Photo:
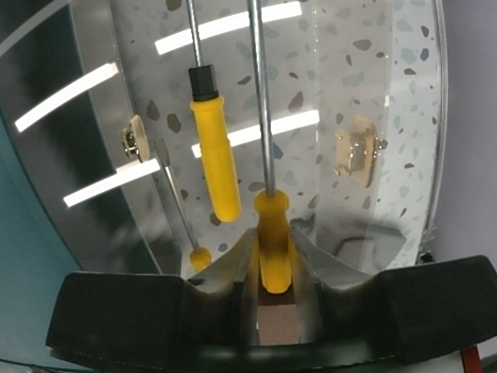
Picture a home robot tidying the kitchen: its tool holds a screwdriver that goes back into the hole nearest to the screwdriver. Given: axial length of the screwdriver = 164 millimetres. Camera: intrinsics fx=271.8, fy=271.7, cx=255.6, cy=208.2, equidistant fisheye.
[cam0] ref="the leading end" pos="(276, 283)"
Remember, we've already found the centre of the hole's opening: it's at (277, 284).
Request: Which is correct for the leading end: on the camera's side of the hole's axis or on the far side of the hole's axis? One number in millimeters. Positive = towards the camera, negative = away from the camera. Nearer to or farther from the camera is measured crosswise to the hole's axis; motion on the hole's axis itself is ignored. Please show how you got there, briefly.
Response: Leading end at (276, 283), hole at (277, 284)
Gap along the axis ≈ 4.9 mm
Pushed straight in, it lands at (277, 288)
Its miss has a component of 3.4 px towards the camera
Scale that way ≈ 1.21 px/mm
Offset = 3.4 / 1.21 = 2.8 mm
=> 2.8

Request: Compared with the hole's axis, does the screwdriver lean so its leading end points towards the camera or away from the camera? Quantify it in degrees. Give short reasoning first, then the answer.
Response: Leading end at (276, 283)
50 mm back along its center line: (273, 224)
If it were straight, that would be at (275, 223)
The difference has a component of 0.5 px towards the camera
At about 1.25 px/mm, that's 0.5 / 1.25 = 0.4 mm
Its rear end leans asin(0.4 / 50) = 0° that way
=> 0°

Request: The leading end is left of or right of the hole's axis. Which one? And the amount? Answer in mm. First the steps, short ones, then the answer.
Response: Leading end at (276, 283), hole at (277, 284)
Gap along the axis ≈ 4.9 mm
Pushed straight in, it lands at (277, 288)
Its miss has a component of 0.3 px left
Scale that way ≈ 1.53 px/mm
Offset = 0.3 / 1.53 = 0.2 mm
=> Left, 0.2 mm

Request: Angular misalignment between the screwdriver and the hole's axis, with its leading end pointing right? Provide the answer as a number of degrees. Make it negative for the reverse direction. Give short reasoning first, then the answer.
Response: Leading end at (276, 283)
50 mm back along its center line: (273, 224)
If it were straight, that would be at (275, 223)
The difference has a component of 2.0 px left
At about 1.96 px/mm, that's 2.0 / 1.96 = 1.0 mm
Its rear end leans asin(1.0 / 50) = 1° that way, so its leading end points right
=> 1

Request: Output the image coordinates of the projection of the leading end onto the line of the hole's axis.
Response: (277, 280)
